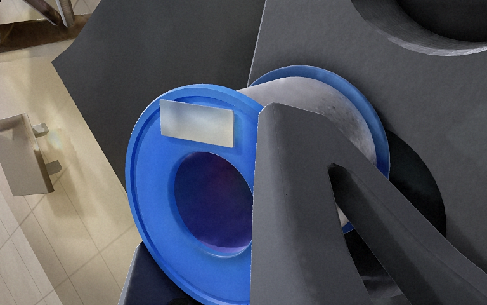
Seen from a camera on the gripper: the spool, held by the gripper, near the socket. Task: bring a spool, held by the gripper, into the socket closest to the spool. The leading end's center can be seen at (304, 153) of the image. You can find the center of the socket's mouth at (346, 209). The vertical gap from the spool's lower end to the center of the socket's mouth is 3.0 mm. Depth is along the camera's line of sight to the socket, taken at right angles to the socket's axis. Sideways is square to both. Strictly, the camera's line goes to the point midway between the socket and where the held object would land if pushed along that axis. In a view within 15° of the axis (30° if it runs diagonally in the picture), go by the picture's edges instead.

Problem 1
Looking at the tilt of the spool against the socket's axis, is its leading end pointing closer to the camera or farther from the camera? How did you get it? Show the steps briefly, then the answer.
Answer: If it were straight, the spool would be seen about 36° from end-on
It's seen about 32° from end-on
Its tail end leans 36 - 32 = 4° closer to the camera, so its leading end points farther from the camera
Answer: farther
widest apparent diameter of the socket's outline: 200 px
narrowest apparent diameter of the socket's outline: 160 px
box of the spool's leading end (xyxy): [232, 65, 390, 235]
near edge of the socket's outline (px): (425, 163)
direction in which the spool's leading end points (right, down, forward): [0.56, -0.26, 0.79]
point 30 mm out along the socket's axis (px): (285, 258)
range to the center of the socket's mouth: 13.8 cm
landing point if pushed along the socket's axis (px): (309, 150)
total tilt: 4°
